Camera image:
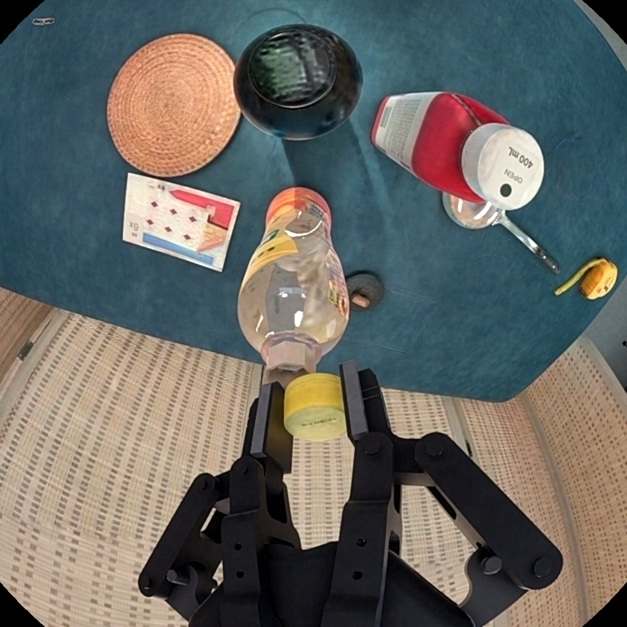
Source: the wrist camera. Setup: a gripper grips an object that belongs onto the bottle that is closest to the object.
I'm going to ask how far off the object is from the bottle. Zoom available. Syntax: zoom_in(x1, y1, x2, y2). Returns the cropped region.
zoom_in(250, 330, 430, 510)
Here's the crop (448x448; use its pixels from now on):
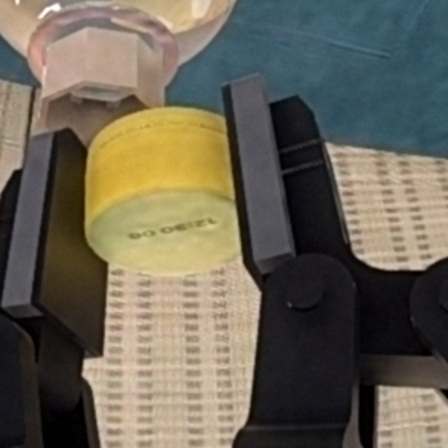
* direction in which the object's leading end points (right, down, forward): [-0.03, -0.60, 0.80]
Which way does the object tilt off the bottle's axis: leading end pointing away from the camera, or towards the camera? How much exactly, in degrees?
away, 3°
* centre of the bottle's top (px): [99, 121]
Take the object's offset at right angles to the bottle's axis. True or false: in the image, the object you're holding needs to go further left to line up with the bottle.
True
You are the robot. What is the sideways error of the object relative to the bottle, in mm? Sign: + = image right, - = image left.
+13 mm
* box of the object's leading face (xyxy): [87, 106, 251, 203]
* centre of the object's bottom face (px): [169, 159]
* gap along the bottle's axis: 9 mm
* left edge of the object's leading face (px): [87, 158]
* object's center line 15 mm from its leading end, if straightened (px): [172, 230]
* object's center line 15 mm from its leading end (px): [173, 228]
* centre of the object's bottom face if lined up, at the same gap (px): [97, 159]
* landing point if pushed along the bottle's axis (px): [168, 121]
